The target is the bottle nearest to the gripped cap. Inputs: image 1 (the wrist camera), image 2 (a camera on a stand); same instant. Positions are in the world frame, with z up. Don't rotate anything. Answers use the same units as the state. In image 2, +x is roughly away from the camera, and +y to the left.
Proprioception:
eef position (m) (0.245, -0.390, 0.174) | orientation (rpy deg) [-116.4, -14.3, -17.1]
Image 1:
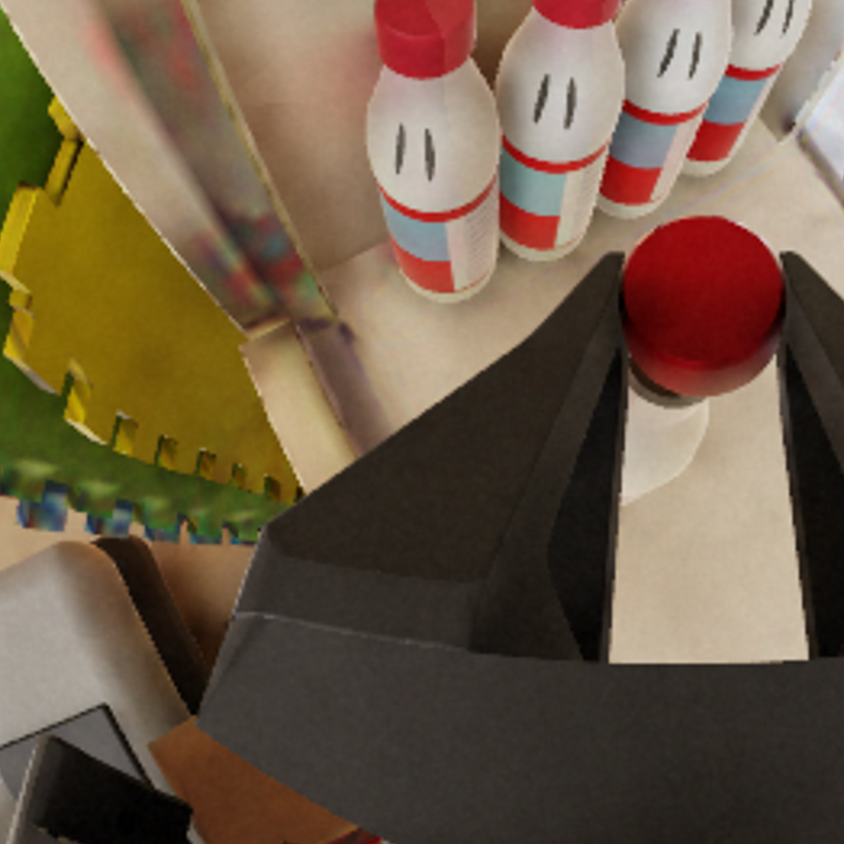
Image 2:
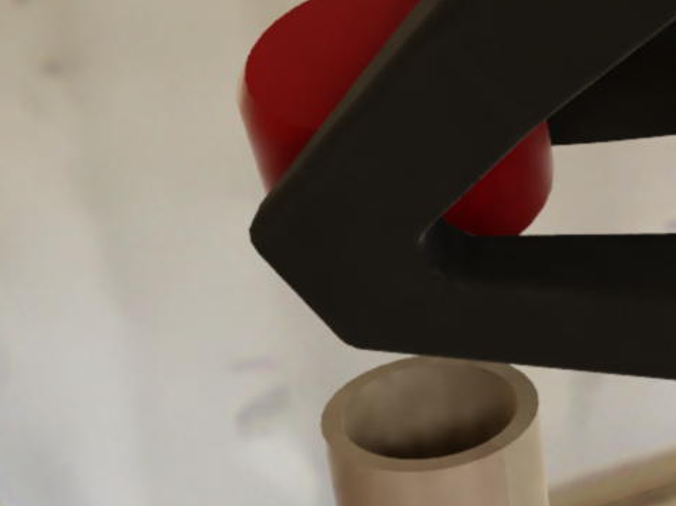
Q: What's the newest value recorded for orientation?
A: [-116.4, -14.3, -17.1]
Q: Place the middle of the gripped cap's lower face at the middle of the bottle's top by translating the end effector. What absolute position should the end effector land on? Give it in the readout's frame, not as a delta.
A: (0.246, -0.389, 0.150)
